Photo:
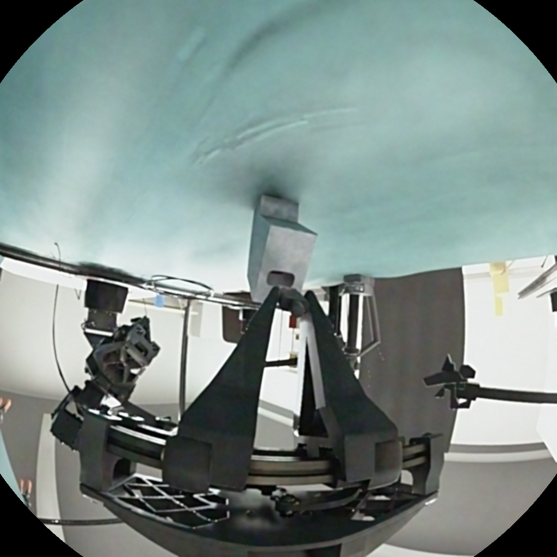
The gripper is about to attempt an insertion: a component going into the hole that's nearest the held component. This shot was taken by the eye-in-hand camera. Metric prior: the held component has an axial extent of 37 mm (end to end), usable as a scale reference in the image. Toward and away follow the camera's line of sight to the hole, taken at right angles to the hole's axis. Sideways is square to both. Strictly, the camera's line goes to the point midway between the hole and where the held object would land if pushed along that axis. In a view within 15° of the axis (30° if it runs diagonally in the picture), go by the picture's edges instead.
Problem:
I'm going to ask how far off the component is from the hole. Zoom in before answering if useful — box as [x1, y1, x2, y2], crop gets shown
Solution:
[240, 260, 350, 370]
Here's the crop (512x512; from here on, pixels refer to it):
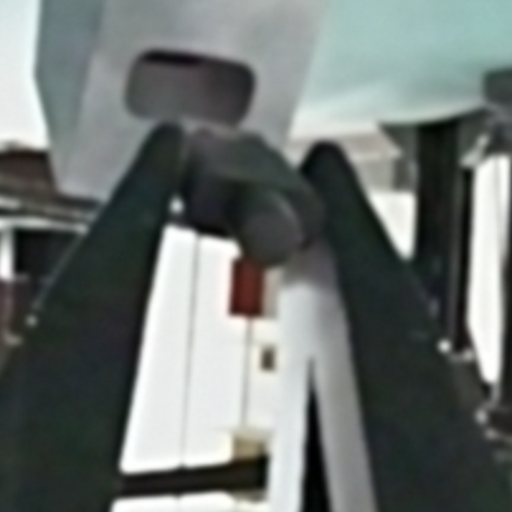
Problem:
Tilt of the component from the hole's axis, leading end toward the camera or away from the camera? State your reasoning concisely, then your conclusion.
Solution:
If it were straight, the component would be seen about 30° from end-on
It's seen about 17° from end-on
Its rear end leans 30 - 17 = 13° toward the camera, so its leading end points away from the camera
Answer: away
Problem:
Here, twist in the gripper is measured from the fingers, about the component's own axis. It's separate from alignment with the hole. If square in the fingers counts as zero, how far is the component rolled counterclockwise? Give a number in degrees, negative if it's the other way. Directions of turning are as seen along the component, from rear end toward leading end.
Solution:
-1
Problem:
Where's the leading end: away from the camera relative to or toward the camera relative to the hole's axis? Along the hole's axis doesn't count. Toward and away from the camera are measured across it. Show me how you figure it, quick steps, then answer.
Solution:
Leading end at (214, 140), hole at (191, 89)
Gap along the axis ≈ 3.8 mm
Pushed straight in, it lands at (207, 128)
Its miss has a component of 41.3 px away from the camera
Scale that way ≈ 6.8 px/mm
Offset = 41.3 / 6.8 = 6.1 mm
Answer: away
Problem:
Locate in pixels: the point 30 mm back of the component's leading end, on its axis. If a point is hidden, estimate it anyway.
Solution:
(256, 217)
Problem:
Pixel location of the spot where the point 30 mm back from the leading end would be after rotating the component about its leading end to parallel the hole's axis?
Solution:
(285, 264)
